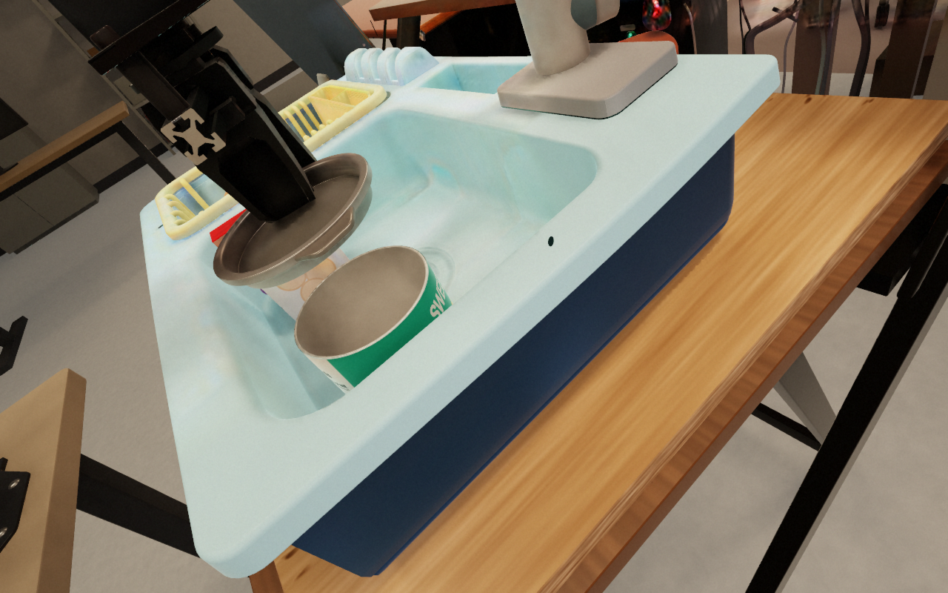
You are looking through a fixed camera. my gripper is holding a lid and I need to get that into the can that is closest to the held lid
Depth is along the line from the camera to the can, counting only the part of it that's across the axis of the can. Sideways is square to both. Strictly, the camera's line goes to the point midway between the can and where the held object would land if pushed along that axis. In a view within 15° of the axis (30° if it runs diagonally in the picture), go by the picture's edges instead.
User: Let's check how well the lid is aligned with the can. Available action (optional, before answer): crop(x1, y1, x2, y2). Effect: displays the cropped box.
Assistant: crop(190, 110, 480, 400)
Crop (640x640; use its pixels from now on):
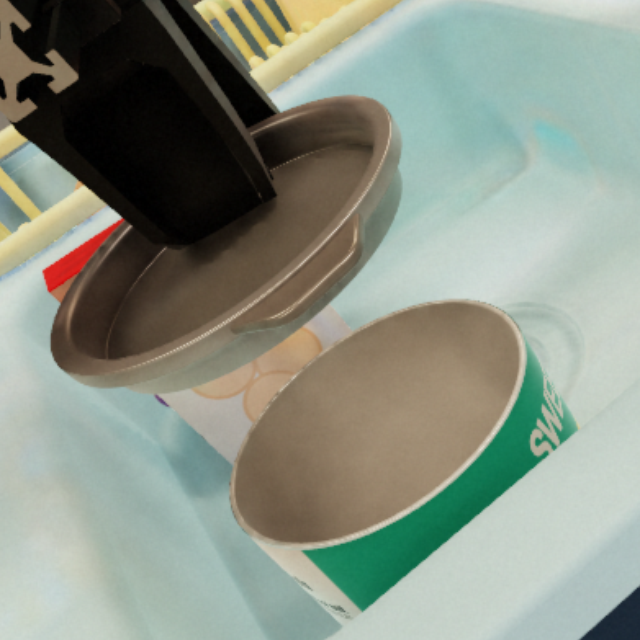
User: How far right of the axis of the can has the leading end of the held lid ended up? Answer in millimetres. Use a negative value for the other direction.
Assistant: 0.0
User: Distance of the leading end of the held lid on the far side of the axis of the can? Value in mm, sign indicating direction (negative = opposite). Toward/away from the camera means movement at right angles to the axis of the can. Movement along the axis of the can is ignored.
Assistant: 0.4
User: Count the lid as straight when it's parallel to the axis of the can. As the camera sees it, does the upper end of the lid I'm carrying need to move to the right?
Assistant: Yes
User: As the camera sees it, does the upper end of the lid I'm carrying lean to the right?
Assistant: No
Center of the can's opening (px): [374, 411]
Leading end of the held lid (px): [256, 264]
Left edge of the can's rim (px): [238, 512]
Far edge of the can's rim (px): [325, 350]
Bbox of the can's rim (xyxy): [234, 302, 518, 542]
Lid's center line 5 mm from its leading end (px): [234, 240]
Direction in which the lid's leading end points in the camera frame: [0.42, 0.63, 0.65]
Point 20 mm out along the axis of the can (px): [310, 331]
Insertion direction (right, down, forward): [0.37, 0.67, 0.64]
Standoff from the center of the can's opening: 34.6 mm
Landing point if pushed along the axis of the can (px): [373, 410]
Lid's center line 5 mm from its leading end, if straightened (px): [236, 239]
